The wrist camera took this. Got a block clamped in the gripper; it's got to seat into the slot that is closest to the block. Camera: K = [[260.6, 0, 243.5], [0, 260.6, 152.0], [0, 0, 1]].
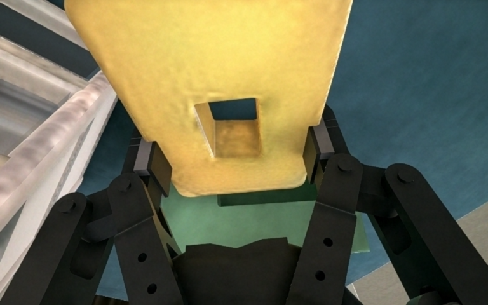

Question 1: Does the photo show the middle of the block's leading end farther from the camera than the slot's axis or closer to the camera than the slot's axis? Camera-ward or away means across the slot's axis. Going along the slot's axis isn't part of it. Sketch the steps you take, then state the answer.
Leading end at [241, 175], slot at [275, 180]
Gap along the axis ≈ 14.5 mm
Pushed straight in, it lands at [241, 182]
Its miss has a component of 10.0 px closer to the camera
Scale that way ≈ 1.44 px/mm
Offset = 10.0 / 1.44 = 6.9 mm
Answer: closer
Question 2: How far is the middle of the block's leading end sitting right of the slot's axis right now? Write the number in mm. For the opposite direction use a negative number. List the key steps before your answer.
Leading end at [241, 175], slot at [275, 180]
Gap along the axis ≈ 14.5 mm
Pushed straight in, it lands at [241, 182]
Its miss has a component of 32.7 px left
Scale that way ≈ 1.51 px/mm
Offset = 32.7 / 1.51 = 21.7 mm
Answer: -21.7
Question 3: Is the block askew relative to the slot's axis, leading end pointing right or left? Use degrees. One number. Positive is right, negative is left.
8
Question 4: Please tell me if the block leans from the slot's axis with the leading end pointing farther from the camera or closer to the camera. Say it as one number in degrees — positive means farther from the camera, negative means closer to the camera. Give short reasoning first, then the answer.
Leading end at [241, 175]
50 mm back along its center line: [232, 121]
If it were straight, that would be at [242, 139]
The difference has a component of 16.6 px farther from the camera
At about 2.02 px/mm, that's 16.6 / 2.02 = 8.2 mm
Its tail end leans asin(8.2 / 50) = 9° that way, so its leading end points closer to the camera
Answer: -9
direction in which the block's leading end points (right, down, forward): [0.07, 0.56, 0.83]
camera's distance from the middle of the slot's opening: 17.6 cm
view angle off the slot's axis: 19°
